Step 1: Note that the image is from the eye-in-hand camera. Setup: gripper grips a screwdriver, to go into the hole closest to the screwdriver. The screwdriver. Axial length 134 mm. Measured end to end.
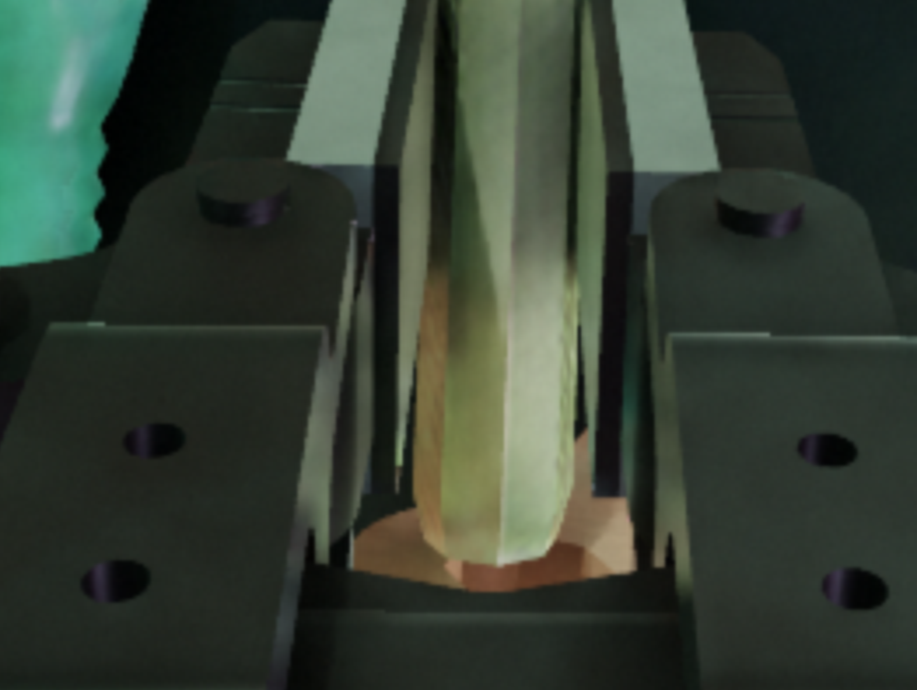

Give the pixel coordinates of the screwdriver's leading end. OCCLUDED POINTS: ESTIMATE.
(491,538)
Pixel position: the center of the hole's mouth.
(531,571)
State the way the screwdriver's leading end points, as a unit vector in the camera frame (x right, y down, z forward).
[-0.03, 1.00, 0.06]
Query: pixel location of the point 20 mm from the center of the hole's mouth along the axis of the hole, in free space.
(559,311)
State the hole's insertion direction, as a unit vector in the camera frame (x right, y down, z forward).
[-0.11, 0.99, 0.08]
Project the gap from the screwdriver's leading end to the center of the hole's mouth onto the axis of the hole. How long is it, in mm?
2.1 mm
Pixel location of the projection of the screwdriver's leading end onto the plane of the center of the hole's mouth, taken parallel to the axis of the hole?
(488,565)
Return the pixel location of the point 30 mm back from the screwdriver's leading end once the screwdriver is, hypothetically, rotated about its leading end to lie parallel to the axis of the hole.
(533,146)
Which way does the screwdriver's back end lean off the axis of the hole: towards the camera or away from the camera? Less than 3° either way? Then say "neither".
neither
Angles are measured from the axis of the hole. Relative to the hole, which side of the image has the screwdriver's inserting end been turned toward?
Right
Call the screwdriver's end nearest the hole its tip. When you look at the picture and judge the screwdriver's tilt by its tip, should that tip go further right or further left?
The tip should go further left.
